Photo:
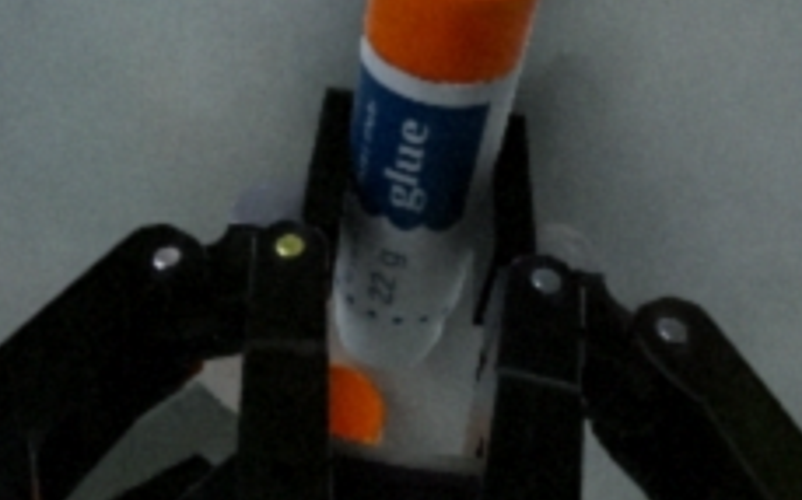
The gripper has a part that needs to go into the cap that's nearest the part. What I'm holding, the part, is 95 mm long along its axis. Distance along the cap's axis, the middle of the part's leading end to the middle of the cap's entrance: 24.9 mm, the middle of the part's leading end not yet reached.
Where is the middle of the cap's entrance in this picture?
(327, 405)
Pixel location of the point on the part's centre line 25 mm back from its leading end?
(400, 255)
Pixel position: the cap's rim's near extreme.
(319, 448)
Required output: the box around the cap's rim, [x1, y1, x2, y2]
[275, 366, 379, 449]
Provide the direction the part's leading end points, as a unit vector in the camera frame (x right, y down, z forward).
[-0.09, 0.78, 0.62]
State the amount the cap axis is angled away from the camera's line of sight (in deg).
41
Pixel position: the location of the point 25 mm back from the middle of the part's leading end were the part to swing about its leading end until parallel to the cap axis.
(402, 243)
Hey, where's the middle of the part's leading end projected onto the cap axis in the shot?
(339, 329)
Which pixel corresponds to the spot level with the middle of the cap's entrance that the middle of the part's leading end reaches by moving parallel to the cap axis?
(371, 405)
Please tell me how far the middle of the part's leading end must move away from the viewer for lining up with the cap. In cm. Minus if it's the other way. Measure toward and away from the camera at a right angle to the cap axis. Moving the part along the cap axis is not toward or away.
-0.26
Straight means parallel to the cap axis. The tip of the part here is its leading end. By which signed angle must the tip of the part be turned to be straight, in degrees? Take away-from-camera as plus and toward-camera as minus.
-8°
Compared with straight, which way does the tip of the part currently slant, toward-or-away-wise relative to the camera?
Away from the camera
